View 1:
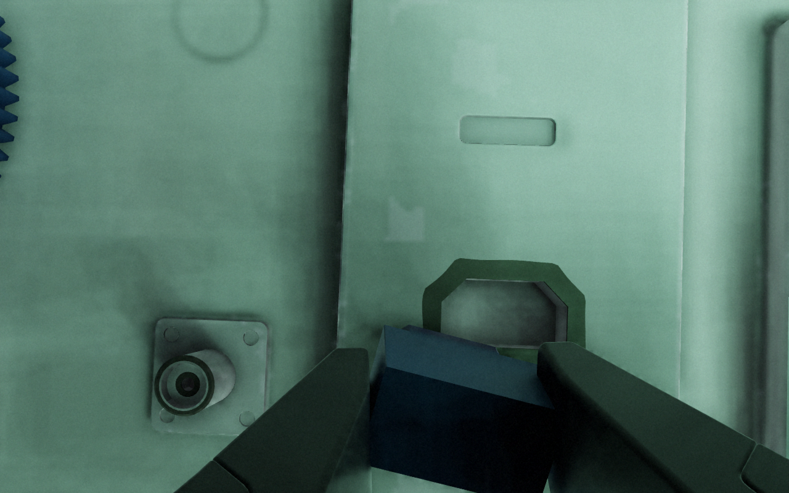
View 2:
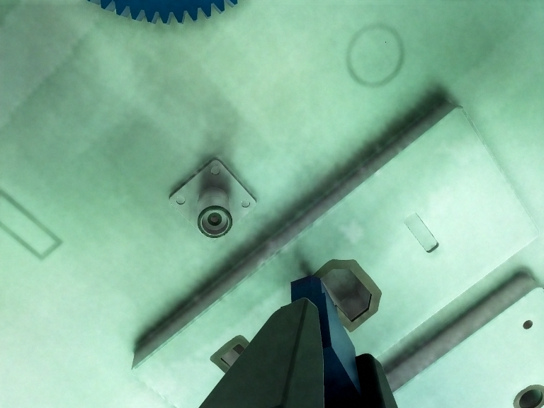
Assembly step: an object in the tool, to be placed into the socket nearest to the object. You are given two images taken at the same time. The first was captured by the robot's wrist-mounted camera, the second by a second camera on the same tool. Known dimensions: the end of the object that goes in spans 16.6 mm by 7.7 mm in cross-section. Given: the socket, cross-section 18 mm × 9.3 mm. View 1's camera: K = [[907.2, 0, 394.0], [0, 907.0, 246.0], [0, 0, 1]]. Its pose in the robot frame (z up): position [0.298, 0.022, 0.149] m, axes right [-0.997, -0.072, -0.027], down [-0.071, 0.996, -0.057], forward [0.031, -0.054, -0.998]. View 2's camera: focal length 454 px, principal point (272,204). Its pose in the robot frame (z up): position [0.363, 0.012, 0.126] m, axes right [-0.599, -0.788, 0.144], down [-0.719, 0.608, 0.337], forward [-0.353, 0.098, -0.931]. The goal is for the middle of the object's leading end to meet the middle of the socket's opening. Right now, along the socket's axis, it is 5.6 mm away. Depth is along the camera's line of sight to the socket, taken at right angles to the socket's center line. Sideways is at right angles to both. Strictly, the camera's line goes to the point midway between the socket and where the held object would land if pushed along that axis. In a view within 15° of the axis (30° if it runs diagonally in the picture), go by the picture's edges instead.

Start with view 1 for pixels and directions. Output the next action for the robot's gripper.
Swing the object's rear end 3 degrees to the left and 15 degrees toward the top of the picture, pivoting on its leading end. Roll it 11 degrees anticlockwise, as seen from its rear end. Move the object 9 mm to the right and 7 mm toward the top of the picture. Then slide it straight in.
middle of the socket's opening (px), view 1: (505,313)
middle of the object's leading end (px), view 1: (444,361)
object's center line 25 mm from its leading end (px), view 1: (461,432)
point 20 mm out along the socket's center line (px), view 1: (521,316)
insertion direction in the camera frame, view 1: [0.03, 0.06, 1.00]
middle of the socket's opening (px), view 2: (348,292)
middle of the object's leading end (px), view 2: (315,298)
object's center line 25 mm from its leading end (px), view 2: (323,376)
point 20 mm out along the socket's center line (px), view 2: (372,334)
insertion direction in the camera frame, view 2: [-0.14, -0.34, 0.93]
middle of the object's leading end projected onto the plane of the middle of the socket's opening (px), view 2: (311,288)
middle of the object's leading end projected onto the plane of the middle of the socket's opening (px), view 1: (443,358)

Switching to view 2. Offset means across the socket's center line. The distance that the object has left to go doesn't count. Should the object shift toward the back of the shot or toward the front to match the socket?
Toward the back
